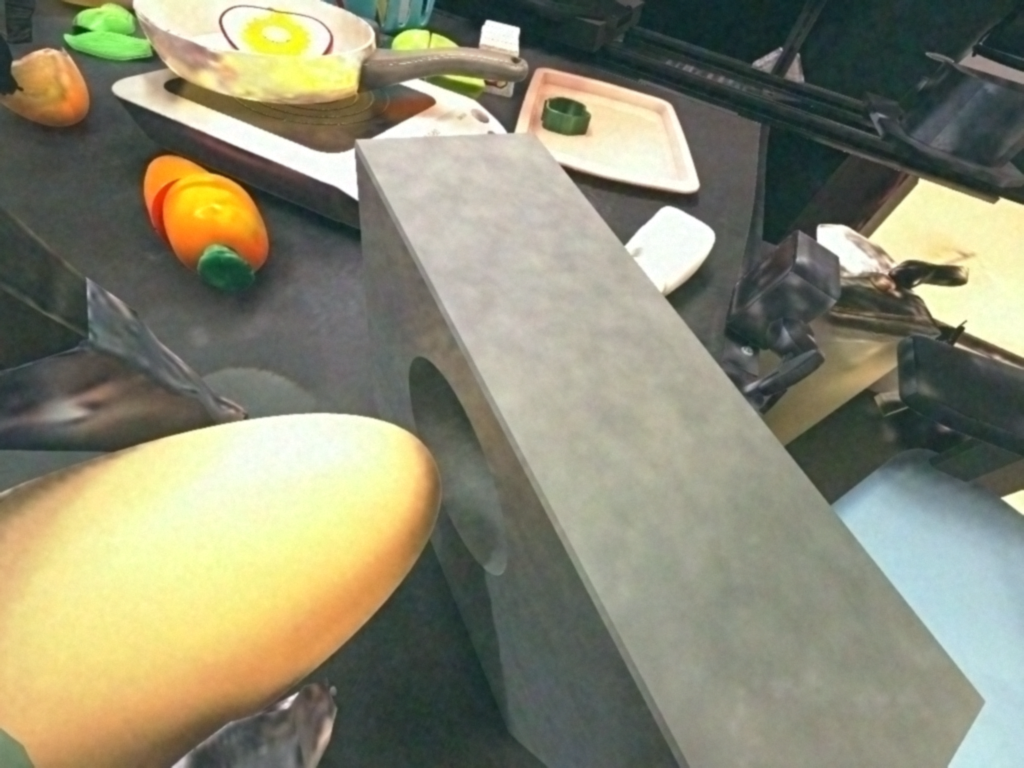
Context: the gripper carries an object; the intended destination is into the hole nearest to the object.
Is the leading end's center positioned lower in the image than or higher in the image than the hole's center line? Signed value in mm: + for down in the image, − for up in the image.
-1.5

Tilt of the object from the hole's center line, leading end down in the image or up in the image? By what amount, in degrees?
4 deg up

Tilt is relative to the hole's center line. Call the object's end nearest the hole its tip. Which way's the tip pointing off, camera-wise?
Toward the camera.

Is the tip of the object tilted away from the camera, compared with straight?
No

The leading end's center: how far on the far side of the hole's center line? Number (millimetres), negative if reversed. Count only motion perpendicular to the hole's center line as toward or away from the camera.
-4.8
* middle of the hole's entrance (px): [450, 464]
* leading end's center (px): [435, 462]
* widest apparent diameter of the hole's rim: 233 px
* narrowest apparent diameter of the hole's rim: 57 px
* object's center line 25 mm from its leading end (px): [287, 532]
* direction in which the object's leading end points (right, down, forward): [0.87, -0.39, 0.29]
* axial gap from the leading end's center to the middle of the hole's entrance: 3.5 mm
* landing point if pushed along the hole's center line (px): [453, 454]
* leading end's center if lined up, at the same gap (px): [433, 471]
